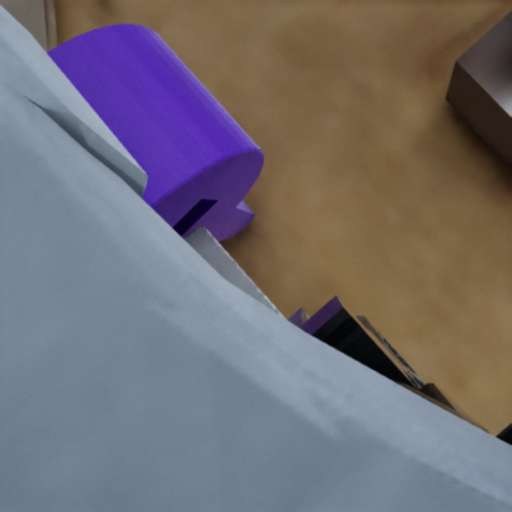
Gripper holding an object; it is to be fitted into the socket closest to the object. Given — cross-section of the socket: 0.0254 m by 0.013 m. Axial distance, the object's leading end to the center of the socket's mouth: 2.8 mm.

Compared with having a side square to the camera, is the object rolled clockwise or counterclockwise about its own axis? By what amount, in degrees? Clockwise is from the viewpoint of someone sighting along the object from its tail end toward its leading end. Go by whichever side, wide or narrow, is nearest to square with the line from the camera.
counterclockwise, 7°

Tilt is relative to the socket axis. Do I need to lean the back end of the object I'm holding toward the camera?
No.

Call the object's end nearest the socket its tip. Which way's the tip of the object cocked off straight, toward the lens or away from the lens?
Away

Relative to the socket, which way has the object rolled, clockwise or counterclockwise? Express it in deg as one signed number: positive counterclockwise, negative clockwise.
-13

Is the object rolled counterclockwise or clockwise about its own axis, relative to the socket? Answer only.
clockwise

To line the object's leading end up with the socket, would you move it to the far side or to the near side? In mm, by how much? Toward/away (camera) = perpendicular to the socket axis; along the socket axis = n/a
near side, 2.6 mm

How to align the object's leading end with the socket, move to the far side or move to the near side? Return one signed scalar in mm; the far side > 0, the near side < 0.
-2.6

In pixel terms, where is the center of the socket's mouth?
(176, 232)

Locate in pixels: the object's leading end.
(174, 251)

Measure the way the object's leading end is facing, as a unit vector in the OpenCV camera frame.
[-0.65, -0.74, 0.18]

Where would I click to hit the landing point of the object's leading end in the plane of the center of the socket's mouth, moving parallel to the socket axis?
(167, 243)

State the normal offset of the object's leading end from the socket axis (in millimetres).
4.3 mm
